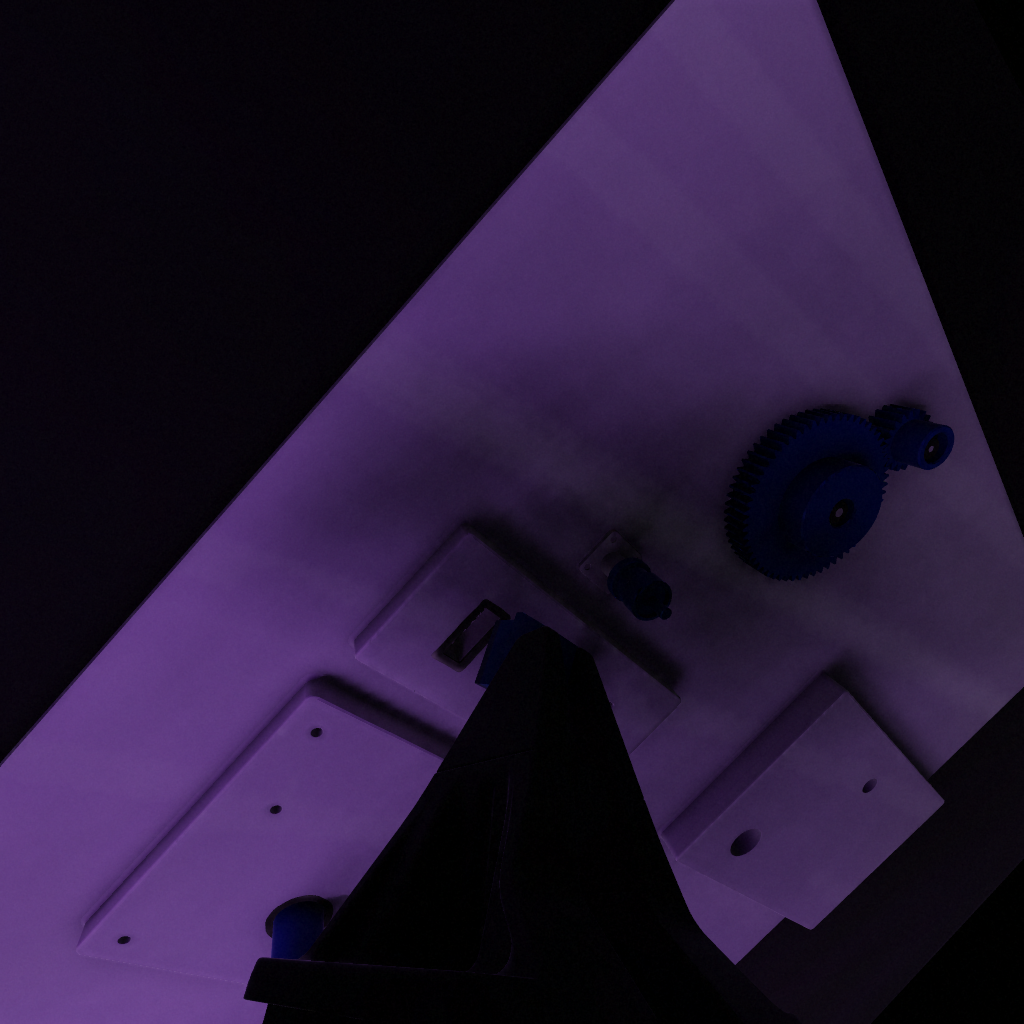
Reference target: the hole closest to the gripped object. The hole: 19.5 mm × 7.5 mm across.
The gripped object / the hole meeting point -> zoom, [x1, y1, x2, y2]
[380, 520, 570, 710]
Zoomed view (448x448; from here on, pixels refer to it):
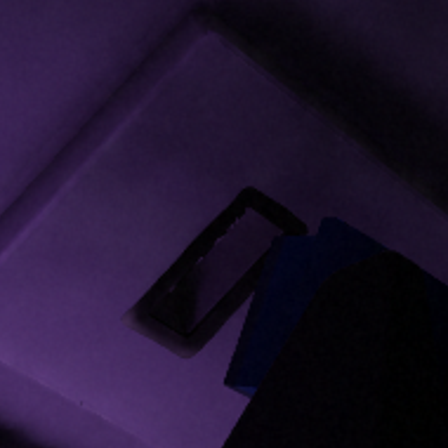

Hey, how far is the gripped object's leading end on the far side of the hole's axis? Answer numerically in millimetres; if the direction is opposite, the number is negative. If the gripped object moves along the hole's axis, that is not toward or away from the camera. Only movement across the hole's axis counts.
-2.8

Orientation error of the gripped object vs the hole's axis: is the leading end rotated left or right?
Left

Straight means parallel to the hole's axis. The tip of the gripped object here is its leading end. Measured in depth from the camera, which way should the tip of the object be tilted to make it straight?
Toward the camera

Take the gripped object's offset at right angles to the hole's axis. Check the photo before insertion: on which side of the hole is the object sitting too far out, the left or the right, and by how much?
The right, 3.4 mm

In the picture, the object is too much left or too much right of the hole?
Too much right

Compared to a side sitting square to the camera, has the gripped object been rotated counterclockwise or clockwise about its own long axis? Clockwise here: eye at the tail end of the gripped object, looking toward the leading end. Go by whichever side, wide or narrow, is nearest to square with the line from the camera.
Clockwise
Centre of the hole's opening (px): [217, 274]
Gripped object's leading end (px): [268, 319]
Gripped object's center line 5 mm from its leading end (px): [296, 320]
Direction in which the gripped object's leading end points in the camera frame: [-0.66, 0.17, 0.73]
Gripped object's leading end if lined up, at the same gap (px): [250, 349]
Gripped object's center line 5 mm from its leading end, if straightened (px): [280, 345]
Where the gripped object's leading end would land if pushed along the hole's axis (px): [234, 246]
